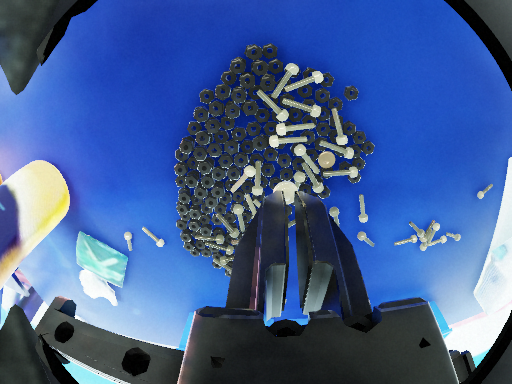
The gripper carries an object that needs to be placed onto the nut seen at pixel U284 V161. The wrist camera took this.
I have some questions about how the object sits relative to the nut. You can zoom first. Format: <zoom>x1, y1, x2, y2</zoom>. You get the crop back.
<zoom>230, 110, 330, 210</zoom>
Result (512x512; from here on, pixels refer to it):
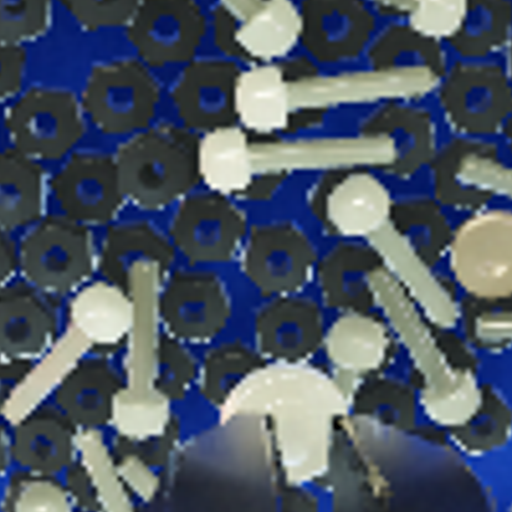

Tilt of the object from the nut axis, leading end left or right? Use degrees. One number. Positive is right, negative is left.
0

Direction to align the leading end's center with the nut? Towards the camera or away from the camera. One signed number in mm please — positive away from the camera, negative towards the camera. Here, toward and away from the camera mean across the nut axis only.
-5

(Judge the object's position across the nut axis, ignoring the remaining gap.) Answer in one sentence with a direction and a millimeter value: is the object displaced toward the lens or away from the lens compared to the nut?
It is displaced 5 mm away from the lens.

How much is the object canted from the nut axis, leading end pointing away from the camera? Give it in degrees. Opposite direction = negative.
+1
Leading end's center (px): (285, 420)
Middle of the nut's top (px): (279, 263)
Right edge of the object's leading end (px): (347, 410)
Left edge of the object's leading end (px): (223, 431)
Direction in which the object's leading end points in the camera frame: [0.05, -0.46, 0.89]
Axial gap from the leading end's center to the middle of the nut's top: 26 mm
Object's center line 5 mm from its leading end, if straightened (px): (289, 447)
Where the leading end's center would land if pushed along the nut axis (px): (267, 308)
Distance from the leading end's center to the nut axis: 5 mm
